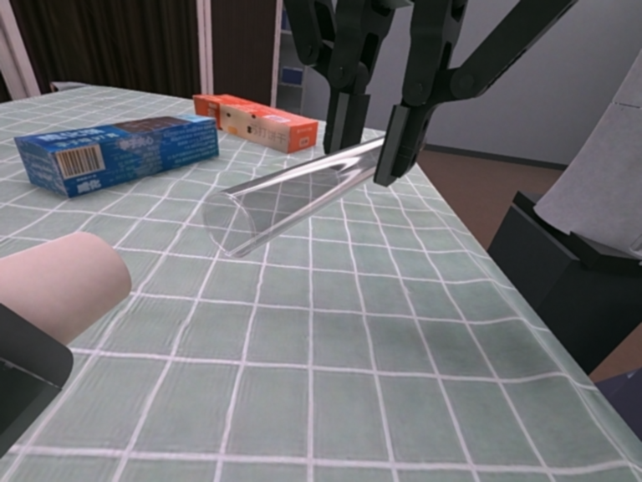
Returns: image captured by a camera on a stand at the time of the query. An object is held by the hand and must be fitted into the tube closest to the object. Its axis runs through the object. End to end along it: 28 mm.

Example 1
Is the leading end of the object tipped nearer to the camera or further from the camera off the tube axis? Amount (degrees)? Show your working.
If it were straight, the object would be seen about 72° from end-on
It's seen about 63° from end-on
Its tail end leans 72 - 63 = 9° nearer to the camera, so its leading end points further from the camera
So: Further, 9°

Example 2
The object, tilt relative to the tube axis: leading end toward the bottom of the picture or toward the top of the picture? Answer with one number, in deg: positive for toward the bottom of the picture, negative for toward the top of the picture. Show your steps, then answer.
Leading end at [101, 265]
10 mm back along its center line: [47, 296]
If it were straight, that would be at [40, 291]
The difference has a component of 6.9 px toward the bottom of the picture
At about 6.06 px/mm, that's 6.9 / 6.06 = 1.1 mm
Its tail end leans asin(1.1 / 10) = 6° that way, so its leading end points toward the top of the picture
So: -6

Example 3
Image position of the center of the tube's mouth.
[226, 227]

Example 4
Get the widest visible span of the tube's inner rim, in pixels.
63 px

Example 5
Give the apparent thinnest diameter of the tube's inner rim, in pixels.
39 px

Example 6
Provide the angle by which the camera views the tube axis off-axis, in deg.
53°

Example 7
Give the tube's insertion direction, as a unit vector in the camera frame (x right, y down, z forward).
[0.51, -0.38, 0.77]

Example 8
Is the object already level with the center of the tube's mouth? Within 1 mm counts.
No

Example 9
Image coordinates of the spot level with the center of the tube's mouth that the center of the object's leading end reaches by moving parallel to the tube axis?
[221, 215]

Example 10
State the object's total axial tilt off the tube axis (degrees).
11°
